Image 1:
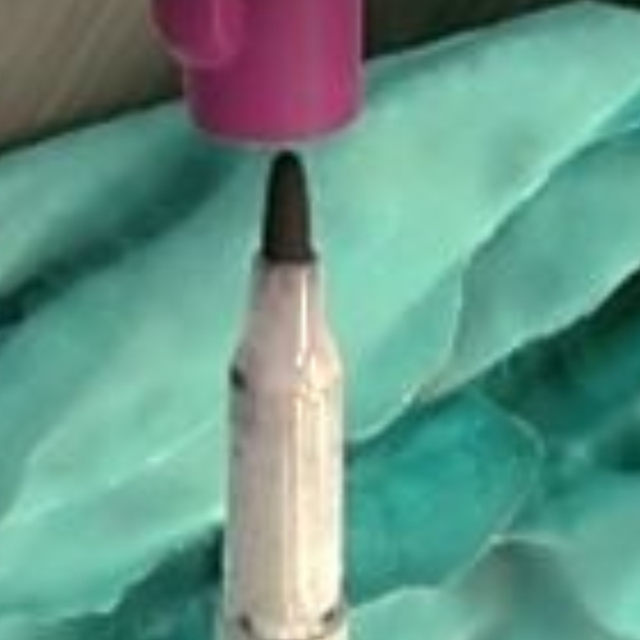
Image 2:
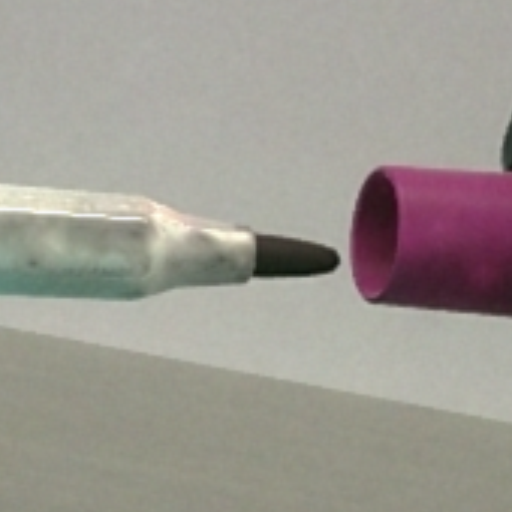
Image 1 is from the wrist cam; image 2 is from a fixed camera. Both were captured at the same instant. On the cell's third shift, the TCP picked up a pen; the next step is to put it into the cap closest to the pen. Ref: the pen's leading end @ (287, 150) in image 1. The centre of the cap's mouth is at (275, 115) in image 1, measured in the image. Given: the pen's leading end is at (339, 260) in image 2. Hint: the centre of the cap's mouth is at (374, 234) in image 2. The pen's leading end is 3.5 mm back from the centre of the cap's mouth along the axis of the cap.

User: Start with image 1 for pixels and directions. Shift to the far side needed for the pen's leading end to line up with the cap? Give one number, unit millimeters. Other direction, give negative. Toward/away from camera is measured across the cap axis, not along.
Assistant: -2.8
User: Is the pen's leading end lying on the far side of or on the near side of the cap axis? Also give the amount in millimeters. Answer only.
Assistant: 2.8 mm to the far side
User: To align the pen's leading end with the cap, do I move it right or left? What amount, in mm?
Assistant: 0.7 mm left
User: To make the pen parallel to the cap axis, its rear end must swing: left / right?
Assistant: right
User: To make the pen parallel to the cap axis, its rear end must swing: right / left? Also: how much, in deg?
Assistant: 3 deg right
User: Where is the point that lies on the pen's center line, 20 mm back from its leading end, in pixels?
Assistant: (284, 417)
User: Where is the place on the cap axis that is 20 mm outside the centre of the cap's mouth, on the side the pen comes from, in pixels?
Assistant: (289, 393)
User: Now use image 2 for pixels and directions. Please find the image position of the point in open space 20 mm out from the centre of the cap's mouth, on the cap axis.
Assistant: (130, 214)
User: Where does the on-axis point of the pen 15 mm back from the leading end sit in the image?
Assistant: (152, 249)
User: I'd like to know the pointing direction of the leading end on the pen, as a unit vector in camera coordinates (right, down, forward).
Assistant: [0.95, 0.06, 0.31]
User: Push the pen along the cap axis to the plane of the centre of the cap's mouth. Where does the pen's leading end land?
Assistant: (381, 264)
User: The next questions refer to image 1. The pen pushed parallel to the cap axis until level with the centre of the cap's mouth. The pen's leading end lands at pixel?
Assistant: (285, 100)
